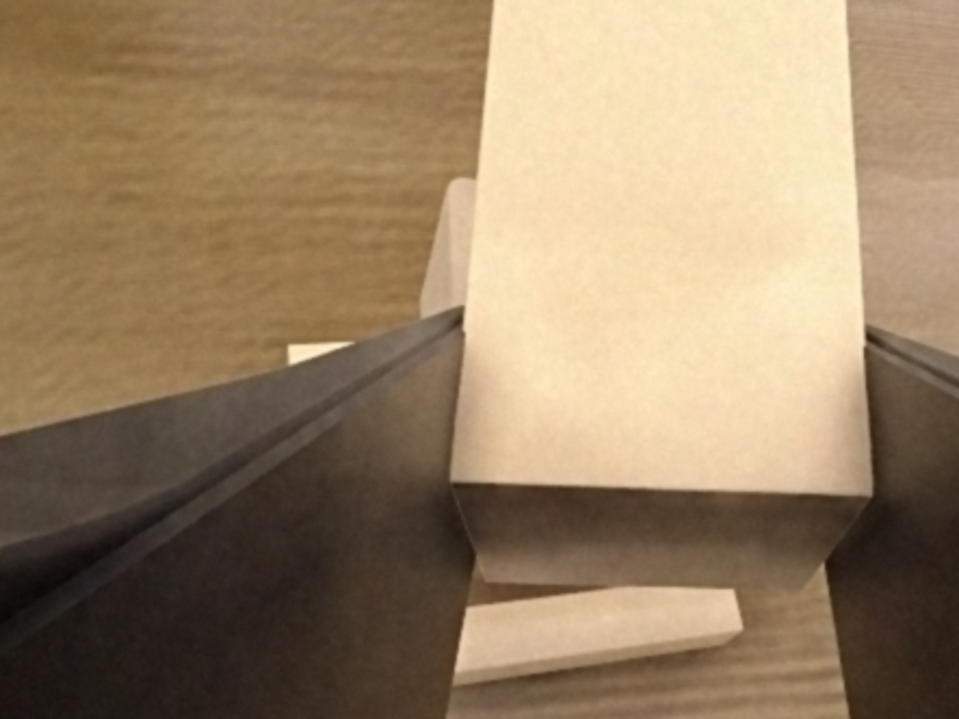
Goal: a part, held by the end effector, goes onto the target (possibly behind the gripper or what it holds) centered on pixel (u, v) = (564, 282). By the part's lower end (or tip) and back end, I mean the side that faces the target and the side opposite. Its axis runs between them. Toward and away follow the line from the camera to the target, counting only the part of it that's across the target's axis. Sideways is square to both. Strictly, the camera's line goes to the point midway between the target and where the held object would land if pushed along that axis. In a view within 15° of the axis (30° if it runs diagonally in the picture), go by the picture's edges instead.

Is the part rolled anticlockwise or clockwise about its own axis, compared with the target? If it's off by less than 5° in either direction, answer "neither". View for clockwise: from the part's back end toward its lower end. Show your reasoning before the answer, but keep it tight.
Across its lower end, its midline runs from (508, 280) to (793, 293)
Matched to the target, that would run from (508, 297) to (792, 277)
So it's rolled about 7° clockwise
So: Clockwise
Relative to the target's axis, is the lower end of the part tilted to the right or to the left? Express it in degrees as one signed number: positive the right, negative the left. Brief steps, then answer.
Lower end at (652, 287)
20 mm back along its center line: (663, 176)
If it were straight, that would be at (719, 169)
The difference has a component of 47.5 px to the left
At about 11.68 px/mm, that's 47.5 / 11.68 = 4.1 mm
Its back end leans asin(4.1 / 20) = 12° that way, so its lower end points to the right
So: 12
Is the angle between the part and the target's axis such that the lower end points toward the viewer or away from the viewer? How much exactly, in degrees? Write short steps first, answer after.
Lower end at (652, 287)
20 mm back along its center line: (663, 176)
If it were straight, that would be at (719, 169)
The difference has a component of 26.8 px toward the viewer
At about 8.85 px/mm, that's 26.8 / 8.85 = 3.0 mm
Its back end leans asin(3.0 / 20) = 9° that way, so its lower end points away from the viewer
So: Away, 9°
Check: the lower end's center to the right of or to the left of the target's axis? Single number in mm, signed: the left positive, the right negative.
-9.0
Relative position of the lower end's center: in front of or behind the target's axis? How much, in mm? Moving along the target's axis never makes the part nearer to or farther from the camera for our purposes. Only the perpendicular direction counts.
In front, 13.4 mm
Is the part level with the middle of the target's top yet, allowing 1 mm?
No
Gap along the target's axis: 26.3 mm
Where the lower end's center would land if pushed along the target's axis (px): (588, 397)
